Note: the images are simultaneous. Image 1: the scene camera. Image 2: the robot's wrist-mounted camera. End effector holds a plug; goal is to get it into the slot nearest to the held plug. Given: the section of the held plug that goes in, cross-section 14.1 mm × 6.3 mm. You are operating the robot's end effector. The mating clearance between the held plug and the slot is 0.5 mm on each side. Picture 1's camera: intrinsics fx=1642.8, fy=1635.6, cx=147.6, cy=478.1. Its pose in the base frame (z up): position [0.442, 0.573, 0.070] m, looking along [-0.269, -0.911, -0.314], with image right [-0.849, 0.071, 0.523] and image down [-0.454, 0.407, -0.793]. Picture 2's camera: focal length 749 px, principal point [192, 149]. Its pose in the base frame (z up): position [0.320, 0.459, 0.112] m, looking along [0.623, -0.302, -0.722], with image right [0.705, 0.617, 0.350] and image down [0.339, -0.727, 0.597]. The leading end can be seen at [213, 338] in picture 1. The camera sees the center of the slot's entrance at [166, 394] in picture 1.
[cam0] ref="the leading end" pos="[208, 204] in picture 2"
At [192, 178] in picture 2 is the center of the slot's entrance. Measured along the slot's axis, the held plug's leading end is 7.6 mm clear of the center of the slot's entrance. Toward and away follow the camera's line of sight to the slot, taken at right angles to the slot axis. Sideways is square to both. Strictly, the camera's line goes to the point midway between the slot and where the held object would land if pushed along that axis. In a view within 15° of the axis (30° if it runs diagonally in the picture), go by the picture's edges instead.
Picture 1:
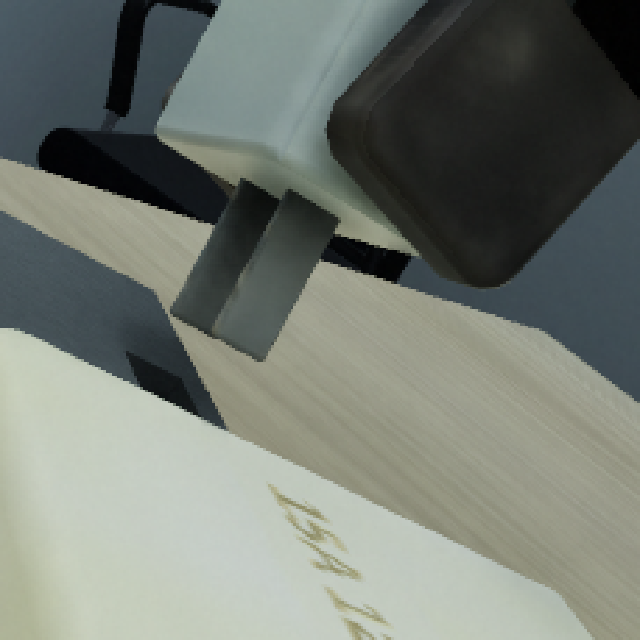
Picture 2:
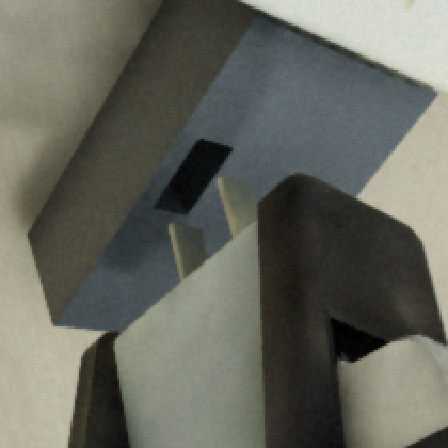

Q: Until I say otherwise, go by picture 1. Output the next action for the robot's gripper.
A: Tilt the plug's rear end 5° to the right and 14° nearer to the camera, pivoting on its leading end. Move the plug 0.9 mm to the left. Then guide it straight in.
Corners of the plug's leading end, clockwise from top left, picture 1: [166, 313], [212, 336], [264, 364], [215, 340]
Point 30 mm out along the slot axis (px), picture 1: [332, 141]
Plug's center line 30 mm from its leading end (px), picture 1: [360, 69]
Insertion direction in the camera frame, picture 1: [-0.52, 0.79, 0.31]
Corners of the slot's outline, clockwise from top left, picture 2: [198, 137], [234, 148], [187, 215], [152, 208]
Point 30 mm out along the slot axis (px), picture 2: [270, 315]
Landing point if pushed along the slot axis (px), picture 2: [191, 174]
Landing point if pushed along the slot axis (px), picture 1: [173, 399]
